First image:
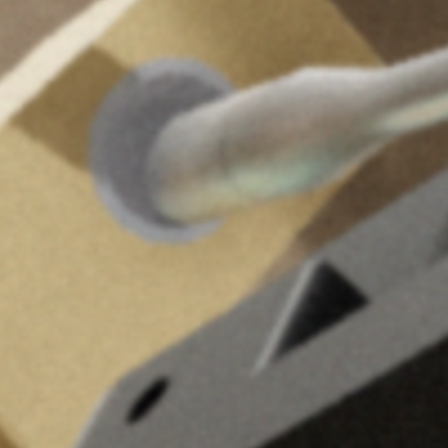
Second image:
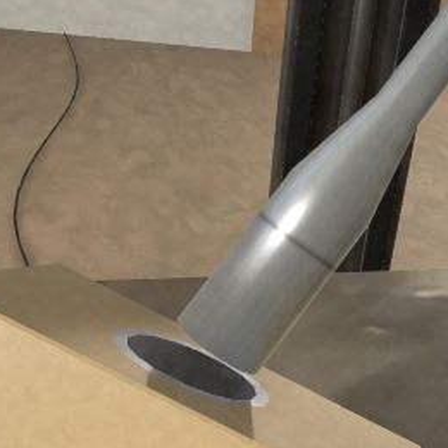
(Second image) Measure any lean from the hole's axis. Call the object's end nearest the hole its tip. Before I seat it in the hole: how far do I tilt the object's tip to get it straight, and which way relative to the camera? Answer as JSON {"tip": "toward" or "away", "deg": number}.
{"tip": "away", "deg": 3}
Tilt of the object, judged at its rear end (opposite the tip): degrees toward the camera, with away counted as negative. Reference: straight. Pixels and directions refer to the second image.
-3°
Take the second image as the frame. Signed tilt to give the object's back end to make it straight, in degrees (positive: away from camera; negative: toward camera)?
-3°
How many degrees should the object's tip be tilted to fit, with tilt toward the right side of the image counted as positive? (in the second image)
8°
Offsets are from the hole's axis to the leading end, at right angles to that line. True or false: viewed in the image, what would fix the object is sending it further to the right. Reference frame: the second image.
False
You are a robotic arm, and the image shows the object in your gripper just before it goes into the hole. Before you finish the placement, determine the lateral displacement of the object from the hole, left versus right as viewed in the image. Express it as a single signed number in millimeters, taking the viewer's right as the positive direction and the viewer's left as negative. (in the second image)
+2 mm
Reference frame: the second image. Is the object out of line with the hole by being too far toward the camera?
No
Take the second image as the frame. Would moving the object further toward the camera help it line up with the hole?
Yes
